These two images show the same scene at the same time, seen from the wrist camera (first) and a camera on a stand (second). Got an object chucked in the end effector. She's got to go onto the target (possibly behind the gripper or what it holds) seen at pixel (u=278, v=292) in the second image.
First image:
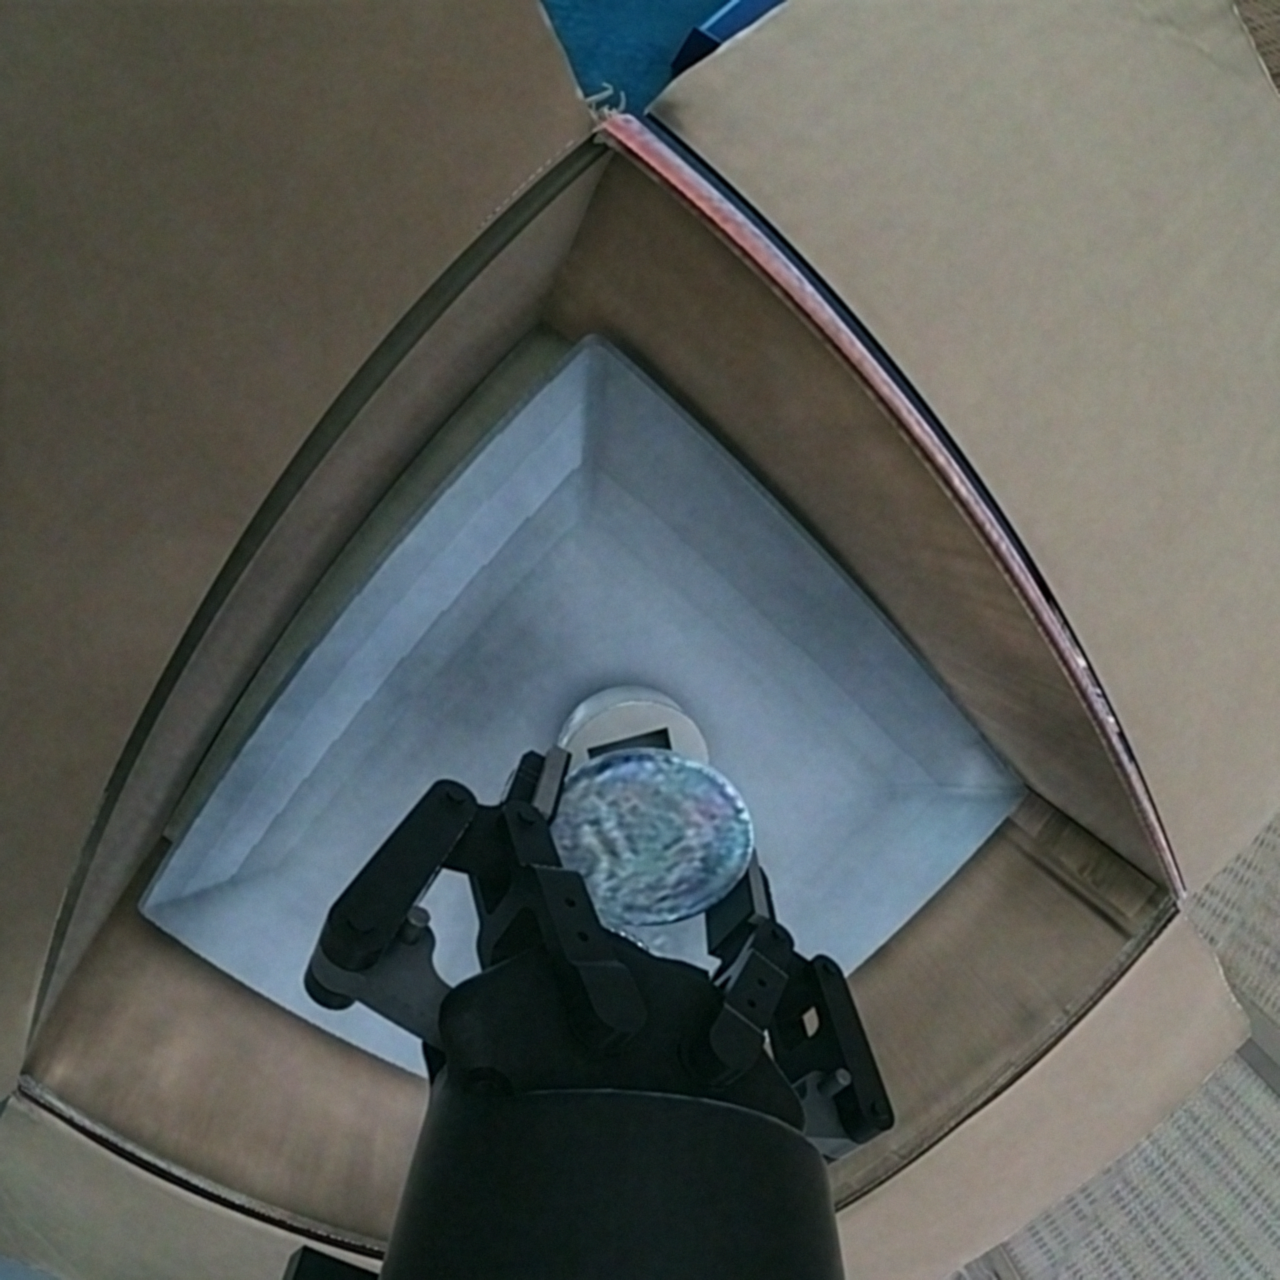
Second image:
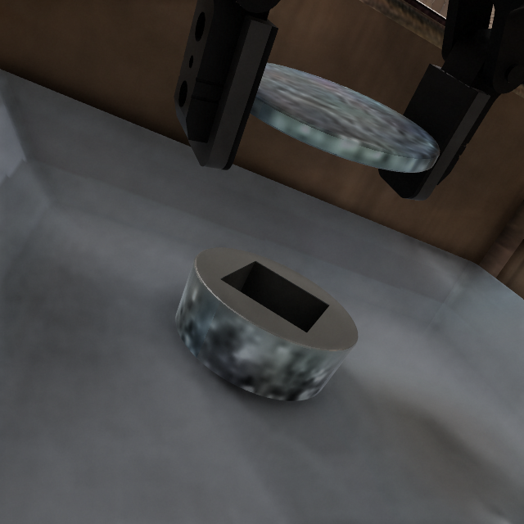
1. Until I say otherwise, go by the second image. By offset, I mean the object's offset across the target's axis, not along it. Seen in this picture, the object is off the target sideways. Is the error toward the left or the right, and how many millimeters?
Toward the left, 10.6 mm
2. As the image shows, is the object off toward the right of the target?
No
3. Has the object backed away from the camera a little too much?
No
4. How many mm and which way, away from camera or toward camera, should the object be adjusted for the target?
4.8 mm away from the camera.
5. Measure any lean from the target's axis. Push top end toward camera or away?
away
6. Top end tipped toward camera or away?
toward
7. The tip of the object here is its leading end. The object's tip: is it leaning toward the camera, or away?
away
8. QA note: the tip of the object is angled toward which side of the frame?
Right
